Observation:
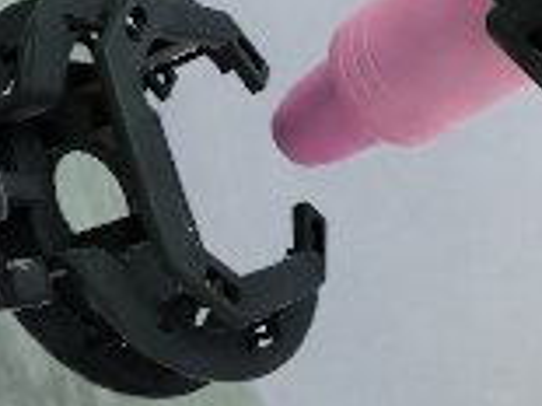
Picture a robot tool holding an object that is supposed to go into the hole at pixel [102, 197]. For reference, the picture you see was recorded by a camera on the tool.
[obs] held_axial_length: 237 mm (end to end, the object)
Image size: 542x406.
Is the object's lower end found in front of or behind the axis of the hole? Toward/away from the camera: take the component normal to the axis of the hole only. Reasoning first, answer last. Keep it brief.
Leading end at (297, 135), hole at (102, 197)
Gap along the axis ≈ 57.4 mm
Pushed straight in, it lands at (125, 198)
Its miss has a component of 20.8 px away from the viewer
Scale that way ≈ 2.41 px/mm
Offset = 20.8 / 2.41 = 8.6 mm
So: behind

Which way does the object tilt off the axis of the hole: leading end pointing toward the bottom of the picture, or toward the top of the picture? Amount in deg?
down, 6°

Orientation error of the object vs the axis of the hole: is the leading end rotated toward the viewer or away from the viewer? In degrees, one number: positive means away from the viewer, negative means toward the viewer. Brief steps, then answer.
If it were straight, the object would be seen about 60° from end-on
It's seen about 40° from end-on
Its tail end leans 60 - 40 = 20° toward the viewer, so its leading end points away from the viewer
So: 20

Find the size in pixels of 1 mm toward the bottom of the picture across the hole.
4.0

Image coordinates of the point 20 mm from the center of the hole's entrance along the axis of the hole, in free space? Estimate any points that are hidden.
(158, 177)

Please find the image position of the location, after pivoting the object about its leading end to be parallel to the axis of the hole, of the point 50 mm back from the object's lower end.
(481, 60)

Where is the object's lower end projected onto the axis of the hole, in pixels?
(277, 133)
